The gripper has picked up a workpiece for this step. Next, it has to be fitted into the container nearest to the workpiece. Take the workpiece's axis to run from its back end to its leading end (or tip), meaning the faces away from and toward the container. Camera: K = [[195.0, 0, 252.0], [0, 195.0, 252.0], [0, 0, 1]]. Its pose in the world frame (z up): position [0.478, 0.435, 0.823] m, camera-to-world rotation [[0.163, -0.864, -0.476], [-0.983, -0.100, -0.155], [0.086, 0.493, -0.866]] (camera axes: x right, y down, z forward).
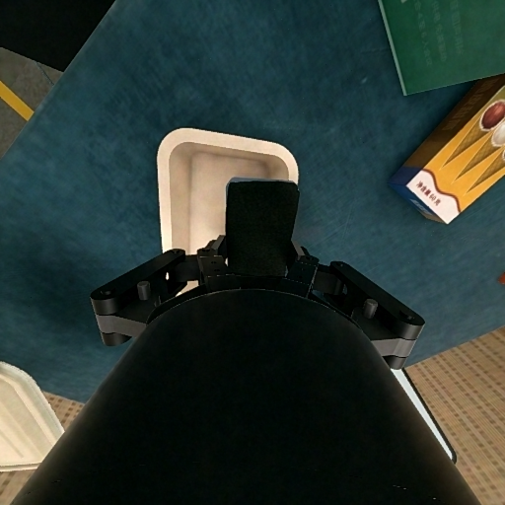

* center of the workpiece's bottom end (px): (258, 237)
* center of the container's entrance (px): (224, 236)
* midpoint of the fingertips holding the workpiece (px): (257, 249)
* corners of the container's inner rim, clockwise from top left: (167, 135), (293, 158), (259, 299), (173, 293)
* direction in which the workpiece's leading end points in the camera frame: [0.05, -0.57, 0.82]
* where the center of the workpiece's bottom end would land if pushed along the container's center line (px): (256, 232)
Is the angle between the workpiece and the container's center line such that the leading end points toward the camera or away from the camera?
toward
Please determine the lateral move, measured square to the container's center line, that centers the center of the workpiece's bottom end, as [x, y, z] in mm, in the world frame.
[-8.5, 31.5, 0.0]
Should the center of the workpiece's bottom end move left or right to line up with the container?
left
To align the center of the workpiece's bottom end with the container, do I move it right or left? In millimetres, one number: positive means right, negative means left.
-32.6
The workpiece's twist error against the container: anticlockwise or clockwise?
The twist error is anticlockwise.
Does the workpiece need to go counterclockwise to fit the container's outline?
No
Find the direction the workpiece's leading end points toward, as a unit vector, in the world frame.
[0.11, -0.12, -0.99]
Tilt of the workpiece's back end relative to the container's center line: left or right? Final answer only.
left
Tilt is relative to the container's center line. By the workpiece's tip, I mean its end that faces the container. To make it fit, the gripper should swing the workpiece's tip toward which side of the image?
Left
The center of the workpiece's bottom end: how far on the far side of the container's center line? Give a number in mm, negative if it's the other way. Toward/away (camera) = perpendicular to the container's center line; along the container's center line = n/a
-1.8
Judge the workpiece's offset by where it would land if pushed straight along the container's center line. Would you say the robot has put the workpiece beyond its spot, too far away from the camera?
No
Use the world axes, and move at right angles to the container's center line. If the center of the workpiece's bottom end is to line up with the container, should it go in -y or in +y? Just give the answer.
+y
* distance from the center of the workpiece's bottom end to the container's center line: 32.6 mm
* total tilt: 10°
